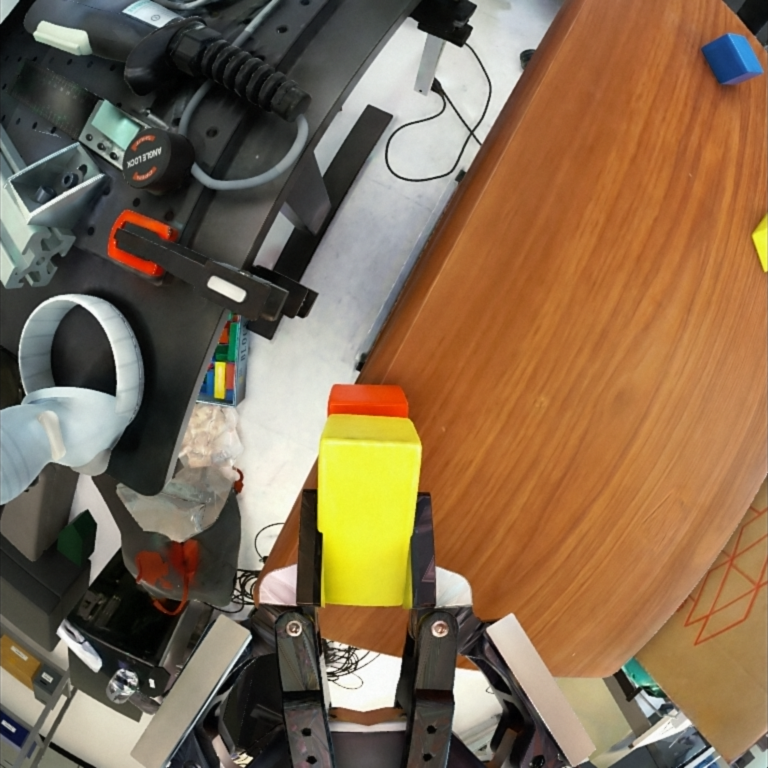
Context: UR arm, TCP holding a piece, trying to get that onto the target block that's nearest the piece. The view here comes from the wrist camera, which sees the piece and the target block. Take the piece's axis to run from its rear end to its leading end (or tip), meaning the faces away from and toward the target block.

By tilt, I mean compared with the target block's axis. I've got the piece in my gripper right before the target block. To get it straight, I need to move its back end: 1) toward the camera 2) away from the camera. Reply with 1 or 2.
2

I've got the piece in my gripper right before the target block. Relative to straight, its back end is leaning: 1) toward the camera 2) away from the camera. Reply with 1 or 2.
1

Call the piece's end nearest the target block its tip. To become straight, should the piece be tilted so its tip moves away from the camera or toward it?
It should be tilted so its tip moves toward the camera.

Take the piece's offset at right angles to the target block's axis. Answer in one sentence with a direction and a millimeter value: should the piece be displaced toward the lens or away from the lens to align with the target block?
It should be displaced 3.1 mm toward the lens.

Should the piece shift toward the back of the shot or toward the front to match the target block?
Toward the front

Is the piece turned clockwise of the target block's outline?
Yes.

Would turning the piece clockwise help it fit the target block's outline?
No.
